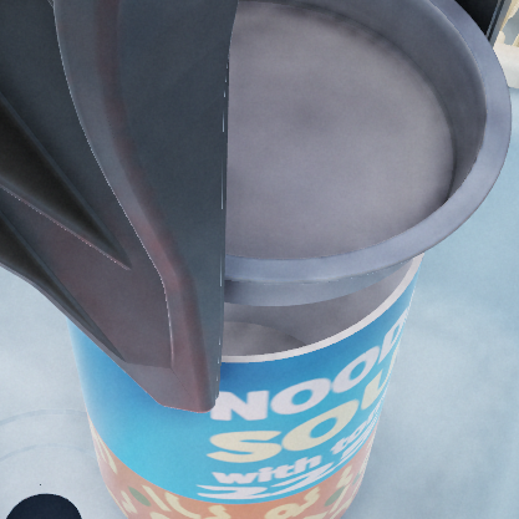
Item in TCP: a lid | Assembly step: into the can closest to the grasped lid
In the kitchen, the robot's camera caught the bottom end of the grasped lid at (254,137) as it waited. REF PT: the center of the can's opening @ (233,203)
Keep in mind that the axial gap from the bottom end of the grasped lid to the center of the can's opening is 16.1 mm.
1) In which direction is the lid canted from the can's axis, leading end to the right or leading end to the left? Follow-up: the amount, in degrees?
left, 5 deg
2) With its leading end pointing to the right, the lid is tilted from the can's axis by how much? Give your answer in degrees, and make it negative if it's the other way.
-5
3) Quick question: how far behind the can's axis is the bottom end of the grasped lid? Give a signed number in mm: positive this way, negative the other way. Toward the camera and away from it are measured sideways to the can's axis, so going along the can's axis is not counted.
-2
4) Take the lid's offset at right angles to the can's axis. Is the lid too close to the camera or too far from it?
Too close
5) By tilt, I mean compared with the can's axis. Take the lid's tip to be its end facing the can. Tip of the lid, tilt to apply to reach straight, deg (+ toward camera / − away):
4°
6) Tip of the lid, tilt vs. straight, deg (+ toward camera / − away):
-4°
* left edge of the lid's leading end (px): (57,125)
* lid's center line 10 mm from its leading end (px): (262,88)
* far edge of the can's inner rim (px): (238,81)
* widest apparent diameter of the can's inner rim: 369 px
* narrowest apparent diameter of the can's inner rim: 272 px
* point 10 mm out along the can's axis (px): (234,159)
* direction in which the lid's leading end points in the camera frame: [0.01, 0.53, 0.85]
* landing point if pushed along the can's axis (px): (251,210)
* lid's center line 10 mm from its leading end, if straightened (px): (257,85)
